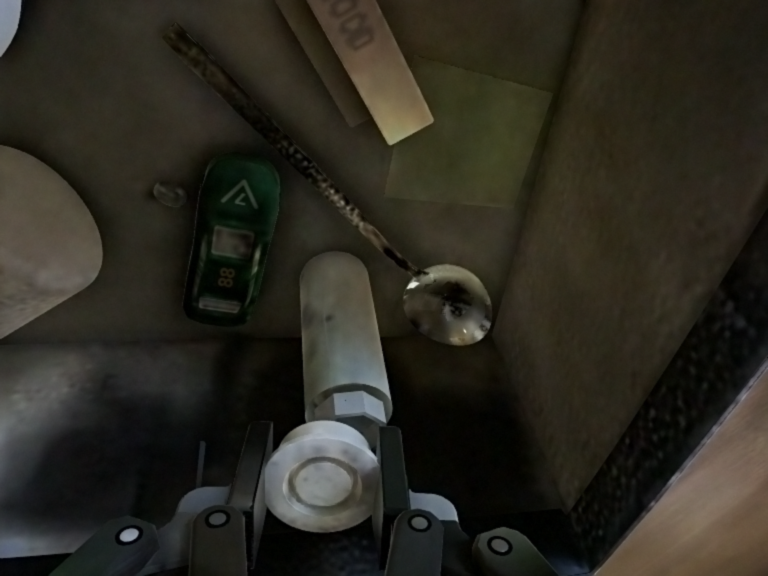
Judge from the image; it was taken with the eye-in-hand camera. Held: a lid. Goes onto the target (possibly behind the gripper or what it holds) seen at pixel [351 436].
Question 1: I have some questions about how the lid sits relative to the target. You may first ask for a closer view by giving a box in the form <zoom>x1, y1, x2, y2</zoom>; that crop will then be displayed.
<zoom>180, 336, 420, 576</zoom>
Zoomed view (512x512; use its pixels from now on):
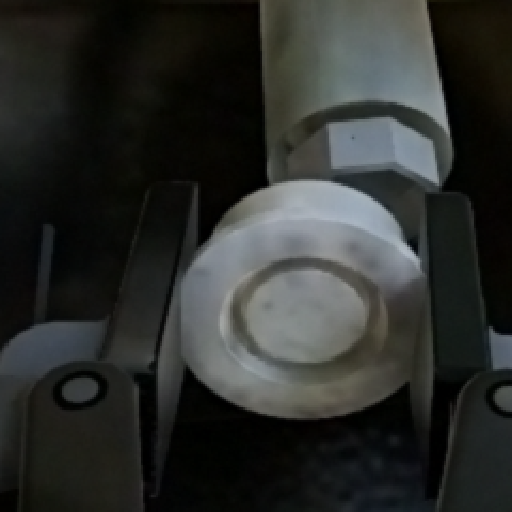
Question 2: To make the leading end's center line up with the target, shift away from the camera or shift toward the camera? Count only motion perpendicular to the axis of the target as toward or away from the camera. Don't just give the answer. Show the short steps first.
Leading end at [308, 260], target at [366, 213]
Gap along the axis ≈ 6.0 mm
Pushed straight on, it lands at [306, 225]
Its miss has a component of 5.2 px away from the camera
Scale that way ≈ 4.35 px/mm
Offset = 5.2 / 4.35 = 1.2 mm
=> Toward
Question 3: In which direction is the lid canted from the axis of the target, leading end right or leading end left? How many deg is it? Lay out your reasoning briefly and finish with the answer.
Leading end at [308, 260]
10 mm back along its center line: [305, 311]
If it were straight, that would be at [313, 322]
The difference has a component of 6.1 px left
At about 7.5 px/mm, that's 6.1 / 7.5 = 0.8 mm
Its tail end leans asin(0.8 / 10) = 5° that way, so its leading end points right
=> Right, 5°
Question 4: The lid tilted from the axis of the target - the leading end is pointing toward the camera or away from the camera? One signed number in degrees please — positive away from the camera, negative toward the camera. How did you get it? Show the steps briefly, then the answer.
If it were straight, the lid would be seen about 54° from end-on
It's seen about 41° from end-on
Its tail end leans 54 - 41 = 13° toward the camera, so its leading end points away from the camera
=> 13
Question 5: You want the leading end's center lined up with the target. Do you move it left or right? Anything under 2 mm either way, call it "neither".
Right
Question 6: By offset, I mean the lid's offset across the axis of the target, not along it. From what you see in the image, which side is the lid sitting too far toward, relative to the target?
The left
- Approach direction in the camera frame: [-0.13, -0.62, 0.77]
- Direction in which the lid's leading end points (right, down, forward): [-0.04, -0.43, 0.90]
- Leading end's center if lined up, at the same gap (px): [370, 248]
